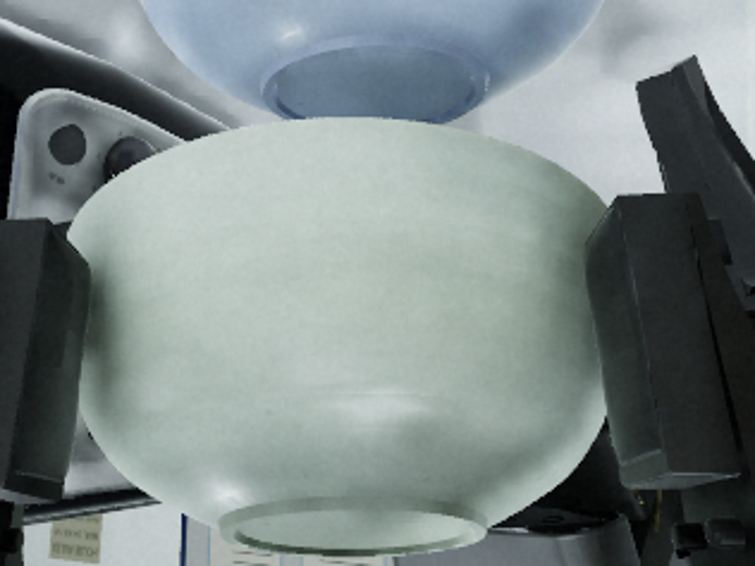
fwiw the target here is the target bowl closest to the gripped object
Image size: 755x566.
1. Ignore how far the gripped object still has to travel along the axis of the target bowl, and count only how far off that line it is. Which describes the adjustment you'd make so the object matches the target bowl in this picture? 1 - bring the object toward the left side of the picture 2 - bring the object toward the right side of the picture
2

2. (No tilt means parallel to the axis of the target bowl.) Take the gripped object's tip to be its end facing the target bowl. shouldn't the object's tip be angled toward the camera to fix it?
yes

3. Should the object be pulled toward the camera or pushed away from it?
pulled
